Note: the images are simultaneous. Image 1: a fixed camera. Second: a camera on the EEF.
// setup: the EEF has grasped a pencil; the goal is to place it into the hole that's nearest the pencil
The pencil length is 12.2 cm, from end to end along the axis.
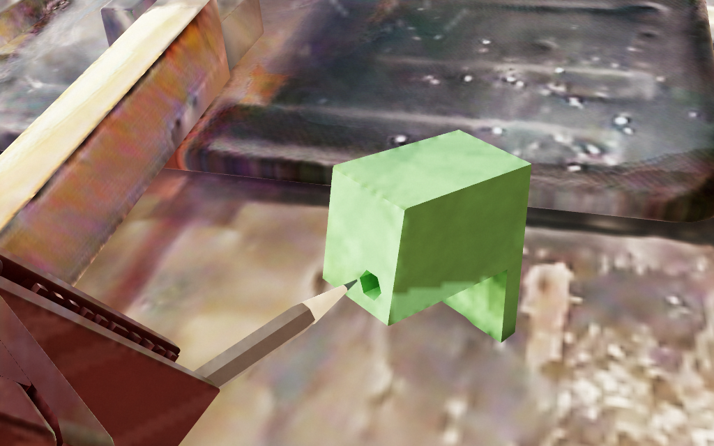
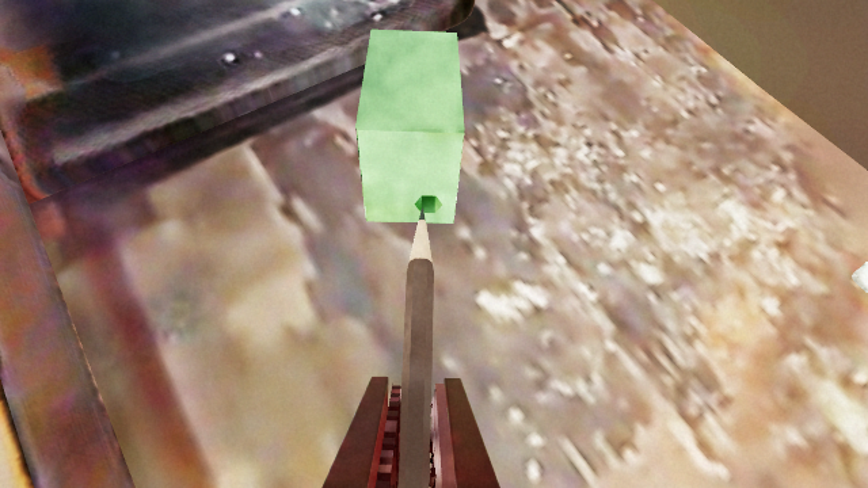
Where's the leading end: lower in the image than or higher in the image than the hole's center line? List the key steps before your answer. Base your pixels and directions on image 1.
Leading end at (356, 280), hole at (370, 285)
Gap along the axis ≈ 3.3 mm
Pushed straight in, it lands at (366, 276)
Its miss has a component of 9.8 px toward the top of the picture
Scale that way ≈ 3.93 px/mm
Offset = 9.8 / 3.93 = 2.5 mm
Answer: higher
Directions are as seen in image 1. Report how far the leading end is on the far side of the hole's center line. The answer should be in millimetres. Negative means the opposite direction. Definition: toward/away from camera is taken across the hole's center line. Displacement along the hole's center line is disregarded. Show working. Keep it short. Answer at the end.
Image 1: leading end at (356, 280), hole at (370, 285)
Image 2: leading end at (422, 208), hole at (428, 204)
Let g be the gap along the axis, d the offset away from image 1's camera, and s the offset downward in image 1
s ≈ -2.5 mm
In image 1 it looks 2.6 mm out along the axis: 0.79 g + 0.61 d = 2.6
In image 2 it looks -1.7 mm across the axis (right is positive): -0.75 d + 0.67 s = -1.7
Solving: g = 3.3 mm, d = 0.0 mm
Answer: 0.0
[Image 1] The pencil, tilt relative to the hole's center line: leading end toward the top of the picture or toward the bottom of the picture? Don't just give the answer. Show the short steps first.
Leading end at (356, 280)
30 mm back along its center line: (261, 344)
If it were straight, that would be at (259, 320)
The difference has a component of 22.8 px toward the bottom of the picture
At about 4.32 px/mm, that's 22.8 / 4.32 = 5.3 mm
Its tail end leans asin(5.3 / 30) = 10° that way, so its leading end points toward the top of the picture
Answer: up
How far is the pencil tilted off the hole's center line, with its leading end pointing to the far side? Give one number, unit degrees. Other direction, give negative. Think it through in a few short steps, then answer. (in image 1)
If it were straight, the pencil would be seen about 53° from end-on
It's seen about 65° from end-on
Its tail end leans 65 - 53 = 12° to the far side, so its leading end points to the near side
Answer: -12
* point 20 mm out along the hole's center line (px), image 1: (309, 311)
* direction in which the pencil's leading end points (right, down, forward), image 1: [0.75, -0.47, 0.46]
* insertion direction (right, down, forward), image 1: [0.74, -0.26, 0.62]
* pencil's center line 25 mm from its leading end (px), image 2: (419, 294)
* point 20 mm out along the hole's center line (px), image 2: (428, 260)
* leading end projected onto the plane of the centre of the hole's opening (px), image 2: (422, 200)
